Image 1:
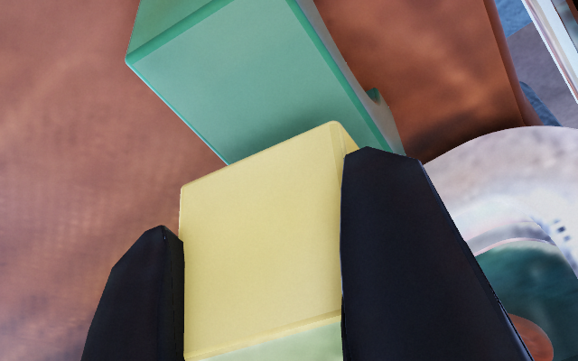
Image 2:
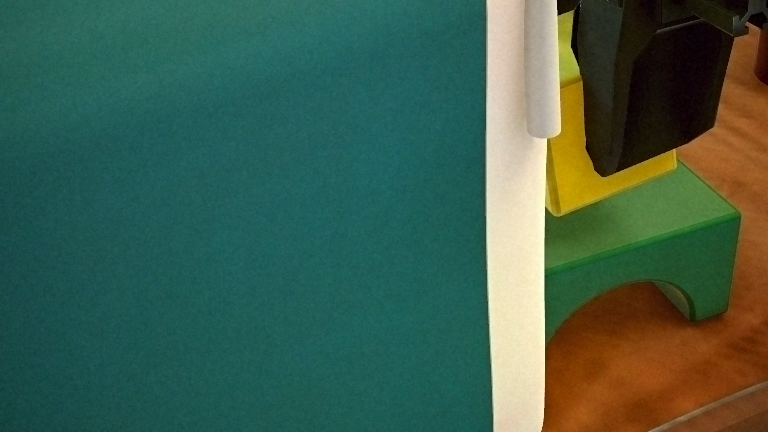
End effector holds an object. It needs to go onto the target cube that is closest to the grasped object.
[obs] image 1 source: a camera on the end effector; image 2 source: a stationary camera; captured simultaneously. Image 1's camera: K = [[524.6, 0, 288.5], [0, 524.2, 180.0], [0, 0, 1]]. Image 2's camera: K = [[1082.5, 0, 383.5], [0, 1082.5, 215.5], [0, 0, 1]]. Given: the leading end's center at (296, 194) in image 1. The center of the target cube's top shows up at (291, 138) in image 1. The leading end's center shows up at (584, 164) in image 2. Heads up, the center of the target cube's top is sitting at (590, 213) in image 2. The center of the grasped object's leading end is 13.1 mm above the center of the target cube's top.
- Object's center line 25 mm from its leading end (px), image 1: (311, 331)
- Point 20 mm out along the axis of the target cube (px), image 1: (301, 217)
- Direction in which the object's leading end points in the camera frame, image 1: [-0.08, -0.81, 0.59]
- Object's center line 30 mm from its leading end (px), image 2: (567, 41)
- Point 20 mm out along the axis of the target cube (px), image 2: (593, 137)
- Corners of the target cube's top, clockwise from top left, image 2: (440, 213), (670, 148), (745, 212), (495, 288)
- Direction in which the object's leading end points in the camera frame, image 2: [0.21, 0.81, 0.55]
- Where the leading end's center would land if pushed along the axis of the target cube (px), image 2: (582, 212)
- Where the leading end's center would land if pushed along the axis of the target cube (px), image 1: (291, 145)

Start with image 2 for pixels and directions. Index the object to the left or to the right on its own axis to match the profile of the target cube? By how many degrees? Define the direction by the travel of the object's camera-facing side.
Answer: Right, 1 degree

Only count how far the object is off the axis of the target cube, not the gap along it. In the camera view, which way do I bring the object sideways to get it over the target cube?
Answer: To the right

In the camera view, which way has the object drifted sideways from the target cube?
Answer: To the left

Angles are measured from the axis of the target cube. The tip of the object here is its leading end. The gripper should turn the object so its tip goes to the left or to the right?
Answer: So the tip goes to the left.

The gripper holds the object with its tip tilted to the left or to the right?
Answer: The tip is tilted to the right.

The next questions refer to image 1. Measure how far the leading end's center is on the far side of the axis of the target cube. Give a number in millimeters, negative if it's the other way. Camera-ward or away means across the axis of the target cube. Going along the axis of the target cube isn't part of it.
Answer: 1.8

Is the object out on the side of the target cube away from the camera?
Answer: Yes
